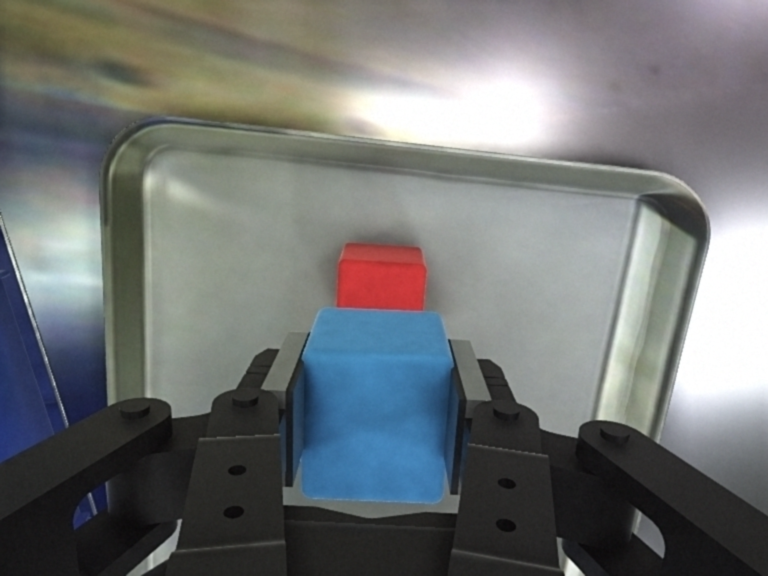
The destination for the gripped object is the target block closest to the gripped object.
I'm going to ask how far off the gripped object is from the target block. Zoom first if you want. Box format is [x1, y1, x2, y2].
[190, 120, 570, 500]
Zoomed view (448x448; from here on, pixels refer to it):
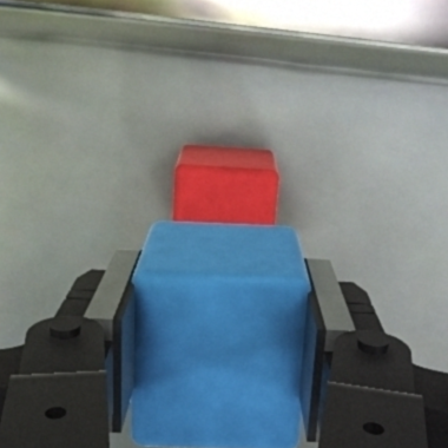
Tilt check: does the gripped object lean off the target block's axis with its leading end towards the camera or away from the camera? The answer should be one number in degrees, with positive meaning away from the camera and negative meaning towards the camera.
0
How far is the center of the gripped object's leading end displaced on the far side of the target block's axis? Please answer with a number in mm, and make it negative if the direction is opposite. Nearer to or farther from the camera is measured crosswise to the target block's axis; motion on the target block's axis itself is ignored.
-7.3
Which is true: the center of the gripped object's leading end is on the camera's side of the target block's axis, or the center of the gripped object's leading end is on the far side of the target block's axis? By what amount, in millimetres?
7.3 mm to the camera's side
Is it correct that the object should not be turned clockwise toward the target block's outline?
No
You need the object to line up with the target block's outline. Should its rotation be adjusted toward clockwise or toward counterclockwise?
It should be adjusted toward clockwise.
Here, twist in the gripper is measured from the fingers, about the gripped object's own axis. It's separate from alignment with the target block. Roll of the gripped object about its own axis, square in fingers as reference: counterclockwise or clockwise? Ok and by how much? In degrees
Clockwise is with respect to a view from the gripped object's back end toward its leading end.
0°
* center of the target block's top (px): (223, 224)
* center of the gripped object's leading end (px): (221, 295)
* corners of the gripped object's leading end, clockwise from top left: (152, 218), (296, 224), (286, 367), (150, 362)
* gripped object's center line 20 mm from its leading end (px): (219, 333)
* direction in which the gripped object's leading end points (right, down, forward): [0.01, -0.28, 0.96]
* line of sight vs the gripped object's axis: 24°
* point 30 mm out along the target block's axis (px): (222, 255)
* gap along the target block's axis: 75.4 mm
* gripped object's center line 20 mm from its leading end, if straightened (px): (219, 334)
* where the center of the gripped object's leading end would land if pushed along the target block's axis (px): (224, 204)
